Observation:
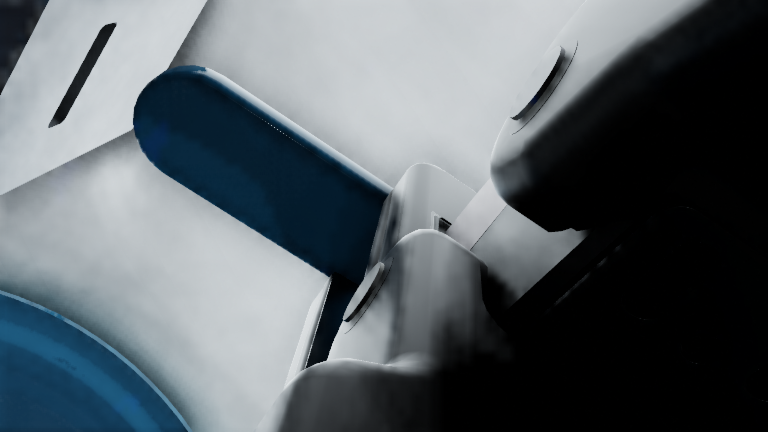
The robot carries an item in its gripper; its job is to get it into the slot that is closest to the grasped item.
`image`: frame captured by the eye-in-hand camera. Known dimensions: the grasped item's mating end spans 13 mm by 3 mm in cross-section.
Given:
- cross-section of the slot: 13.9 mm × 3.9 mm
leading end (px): (141, 92)
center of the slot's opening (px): (82, 75)
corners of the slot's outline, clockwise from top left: (102, 25), (118, 21), (63, 122), (46, 129)
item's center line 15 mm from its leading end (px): (259, 168)
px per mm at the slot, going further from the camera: 2.8
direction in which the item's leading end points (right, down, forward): [-0.83, -0.54, -0.13]
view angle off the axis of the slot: 73°
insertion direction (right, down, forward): [-0.82, -0.57, -0.05]
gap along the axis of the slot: 0.0069 m
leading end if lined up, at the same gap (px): (133, 111)
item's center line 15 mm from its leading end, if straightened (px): (255, 172)
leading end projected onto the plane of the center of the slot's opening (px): (89, 55)
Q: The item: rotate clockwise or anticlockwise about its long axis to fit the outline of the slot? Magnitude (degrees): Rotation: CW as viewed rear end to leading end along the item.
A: 5° clockwise
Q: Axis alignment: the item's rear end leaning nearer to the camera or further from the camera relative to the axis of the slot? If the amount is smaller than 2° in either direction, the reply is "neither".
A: further
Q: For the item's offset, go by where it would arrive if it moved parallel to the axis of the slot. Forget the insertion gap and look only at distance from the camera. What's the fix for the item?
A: Move it away from the camera.
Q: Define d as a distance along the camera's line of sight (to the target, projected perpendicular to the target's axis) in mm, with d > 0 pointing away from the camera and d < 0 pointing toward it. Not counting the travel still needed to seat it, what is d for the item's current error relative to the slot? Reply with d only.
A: -2.2
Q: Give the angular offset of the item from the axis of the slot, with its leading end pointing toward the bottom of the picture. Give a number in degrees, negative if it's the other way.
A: 2
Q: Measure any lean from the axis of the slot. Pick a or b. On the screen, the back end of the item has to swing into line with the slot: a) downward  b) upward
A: a
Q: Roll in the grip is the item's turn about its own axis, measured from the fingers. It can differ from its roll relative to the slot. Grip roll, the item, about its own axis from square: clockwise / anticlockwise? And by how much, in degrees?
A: 7° anticlockwise
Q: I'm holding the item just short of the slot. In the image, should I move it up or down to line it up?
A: down
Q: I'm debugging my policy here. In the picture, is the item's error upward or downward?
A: Upward
